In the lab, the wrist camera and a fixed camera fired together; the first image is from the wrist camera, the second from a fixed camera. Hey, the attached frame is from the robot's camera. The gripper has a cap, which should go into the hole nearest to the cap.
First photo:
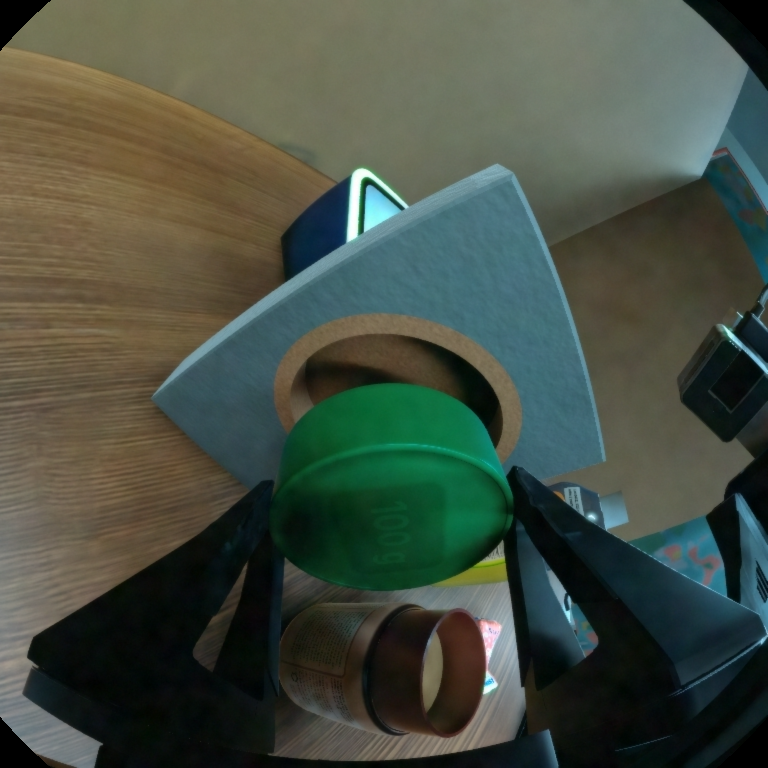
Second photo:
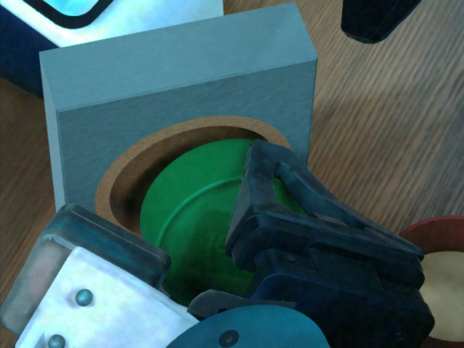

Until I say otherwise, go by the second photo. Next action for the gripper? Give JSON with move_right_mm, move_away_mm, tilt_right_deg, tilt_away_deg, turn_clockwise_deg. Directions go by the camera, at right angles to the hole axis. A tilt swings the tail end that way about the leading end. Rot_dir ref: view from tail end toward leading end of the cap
{"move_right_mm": -7.4, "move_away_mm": -6.5, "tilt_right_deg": -2, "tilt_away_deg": 16, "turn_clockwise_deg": 0}
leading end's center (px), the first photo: (387, 475)
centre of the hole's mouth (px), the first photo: (392, 427)
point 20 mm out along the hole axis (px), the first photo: (381, 479)
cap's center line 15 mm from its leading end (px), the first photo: (390, 512)
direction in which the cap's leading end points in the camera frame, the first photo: [-0.05, -0.50, 0.86]
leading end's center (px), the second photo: (224, 210)
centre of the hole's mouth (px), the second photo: (194, 183)
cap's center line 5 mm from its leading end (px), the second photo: (227, 217)
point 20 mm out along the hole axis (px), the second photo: (208, 224)
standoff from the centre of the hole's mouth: 11.8 mm
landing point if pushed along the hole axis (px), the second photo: (215, 186)
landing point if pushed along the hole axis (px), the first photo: (394, 447)
